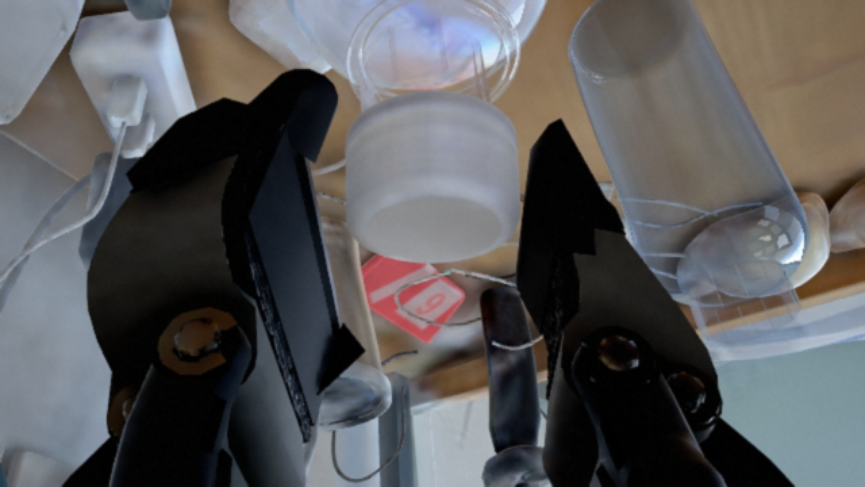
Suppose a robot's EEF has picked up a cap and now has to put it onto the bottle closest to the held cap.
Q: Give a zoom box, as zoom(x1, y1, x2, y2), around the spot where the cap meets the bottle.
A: zoom(320, 0, 600, 280)
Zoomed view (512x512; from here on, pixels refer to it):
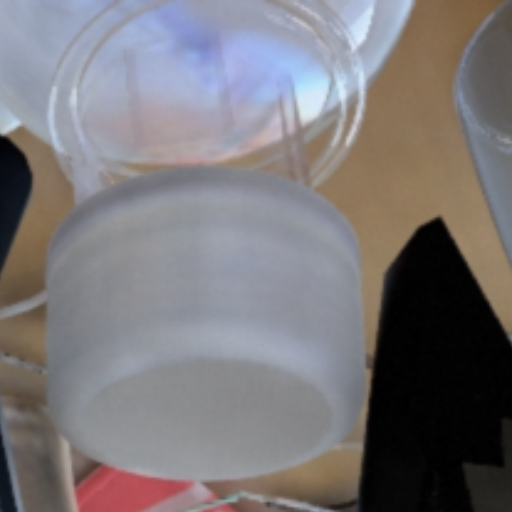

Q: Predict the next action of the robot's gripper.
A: Swing the cap's rear end 5 degrees right and 10 degrees towards the camera, pivoting on its leading end. Then push it straight on.
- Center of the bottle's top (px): [196, 219]
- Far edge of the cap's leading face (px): [214, 339]
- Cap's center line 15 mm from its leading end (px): [206, 399]
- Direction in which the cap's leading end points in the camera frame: [-0.02, -0.90, 0.44]
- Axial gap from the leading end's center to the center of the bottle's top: 6 mm
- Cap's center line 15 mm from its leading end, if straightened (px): [218, 382]
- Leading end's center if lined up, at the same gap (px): [202, 261]
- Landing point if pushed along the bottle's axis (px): [197, 218]
